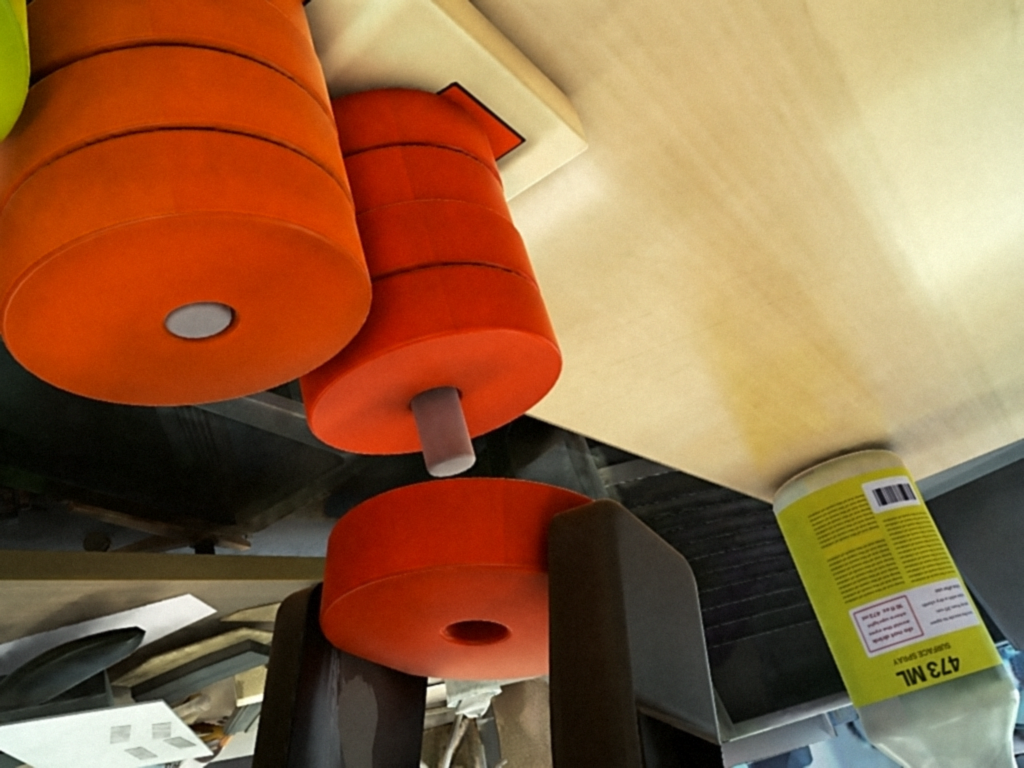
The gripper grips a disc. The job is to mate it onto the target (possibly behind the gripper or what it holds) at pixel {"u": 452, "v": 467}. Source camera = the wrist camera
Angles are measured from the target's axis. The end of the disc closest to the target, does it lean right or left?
It leans right.
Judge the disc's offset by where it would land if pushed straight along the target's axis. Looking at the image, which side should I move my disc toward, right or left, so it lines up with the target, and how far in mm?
Left, 0.9 mm
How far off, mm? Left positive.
-0.9 mm
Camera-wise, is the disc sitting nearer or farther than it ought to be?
nearer
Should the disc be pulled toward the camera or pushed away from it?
pushed
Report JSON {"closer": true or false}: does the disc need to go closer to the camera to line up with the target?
{"closer": false}
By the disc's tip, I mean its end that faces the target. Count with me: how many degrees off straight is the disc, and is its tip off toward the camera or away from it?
10.9 degrees, away from the camera.
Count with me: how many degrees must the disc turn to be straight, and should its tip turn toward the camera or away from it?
10.9 degrees, toward the camera.
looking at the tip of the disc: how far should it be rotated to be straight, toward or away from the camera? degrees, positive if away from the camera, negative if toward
-10.9°
